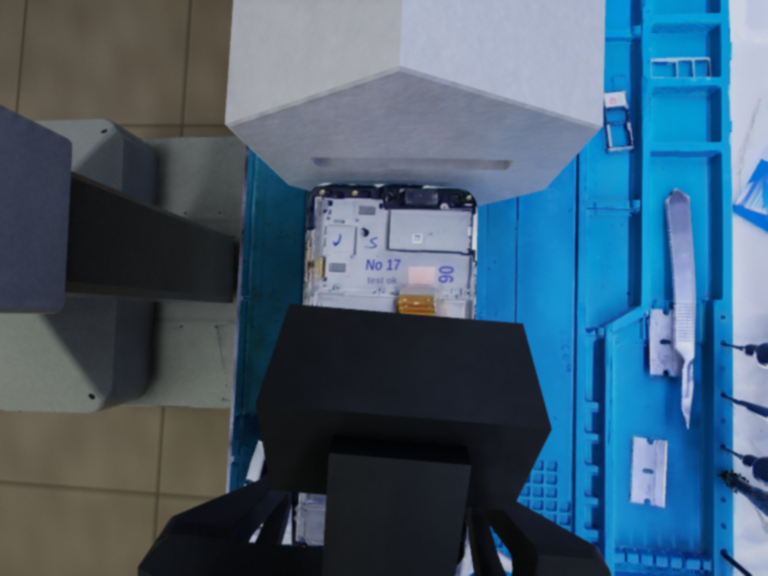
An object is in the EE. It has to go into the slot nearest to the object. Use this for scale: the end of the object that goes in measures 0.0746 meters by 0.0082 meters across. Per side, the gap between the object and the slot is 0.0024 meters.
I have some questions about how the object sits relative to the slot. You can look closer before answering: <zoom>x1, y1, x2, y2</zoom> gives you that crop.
<zoom>130, 120, 570, 560</zoom>
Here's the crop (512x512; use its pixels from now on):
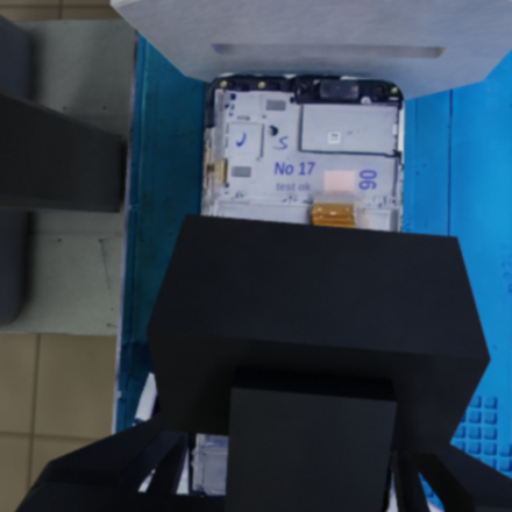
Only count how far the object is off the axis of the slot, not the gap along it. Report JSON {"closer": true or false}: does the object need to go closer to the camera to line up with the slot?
{"closer": true}
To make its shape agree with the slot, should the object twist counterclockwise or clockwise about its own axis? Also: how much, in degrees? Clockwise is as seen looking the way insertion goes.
counterclockwise, 5°
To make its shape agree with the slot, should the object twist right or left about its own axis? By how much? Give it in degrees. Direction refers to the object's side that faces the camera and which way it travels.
left, 5°
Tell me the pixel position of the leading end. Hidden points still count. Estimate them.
[306, 76]
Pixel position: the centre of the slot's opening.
[326, 50]
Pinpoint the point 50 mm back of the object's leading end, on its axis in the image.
[300, 207]
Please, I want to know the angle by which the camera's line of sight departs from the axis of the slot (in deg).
71°
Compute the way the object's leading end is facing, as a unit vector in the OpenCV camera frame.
[0.04, -1.00, 0.05]
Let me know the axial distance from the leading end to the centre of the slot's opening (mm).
3.9 mm
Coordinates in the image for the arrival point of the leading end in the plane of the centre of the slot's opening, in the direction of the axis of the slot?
[306, 66]
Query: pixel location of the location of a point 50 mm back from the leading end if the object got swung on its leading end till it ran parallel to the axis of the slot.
[300, 207]
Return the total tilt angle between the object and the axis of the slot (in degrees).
0°
